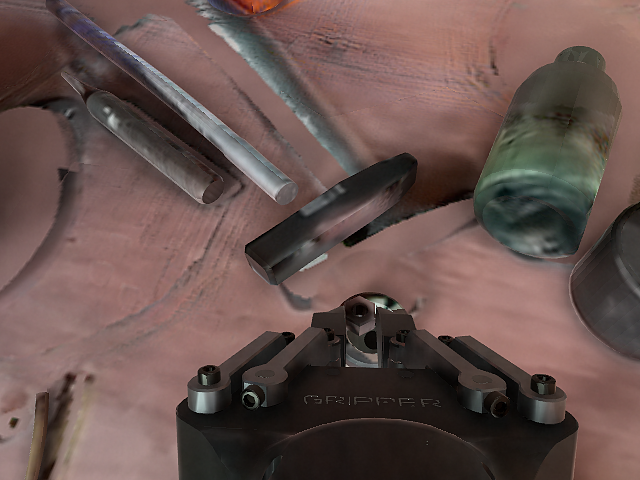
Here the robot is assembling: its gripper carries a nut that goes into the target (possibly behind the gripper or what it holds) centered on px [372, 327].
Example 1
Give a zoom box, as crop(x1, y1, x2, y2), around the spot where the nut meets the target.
crop(270, 260, 430, 420)
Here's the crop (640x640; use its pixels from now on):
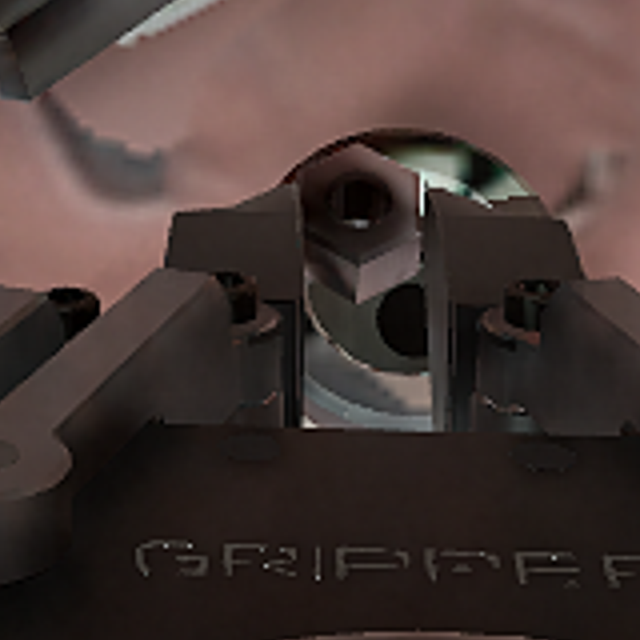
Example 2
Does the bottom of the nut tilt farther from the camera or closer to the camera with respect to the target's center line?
Closer
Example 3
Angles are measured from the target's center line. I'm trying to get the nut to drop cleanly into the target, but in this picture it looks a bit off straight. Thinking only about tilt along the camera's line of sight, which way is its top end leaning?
Away from the camera
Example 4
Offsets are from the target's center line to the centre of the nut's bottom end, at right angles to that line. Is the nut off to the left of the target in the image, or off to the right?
It's off to the left.
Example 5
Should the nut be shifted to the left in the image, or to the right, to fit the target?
It should be shifted to the right.
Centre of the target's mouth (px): [408, 270]
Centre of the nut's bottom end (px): [355, 244]
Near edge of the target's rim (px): [396, 374]
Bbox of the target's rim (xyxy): [300, 170, 517, 374]
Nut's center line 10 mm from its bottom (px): [358, 199]
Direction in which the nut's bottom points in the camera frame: [0.03, 0.63, 0.78]
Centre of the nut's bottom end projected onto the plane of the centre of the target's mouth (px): [354, 265]
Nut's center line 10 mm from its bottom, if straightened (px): [358, 210]
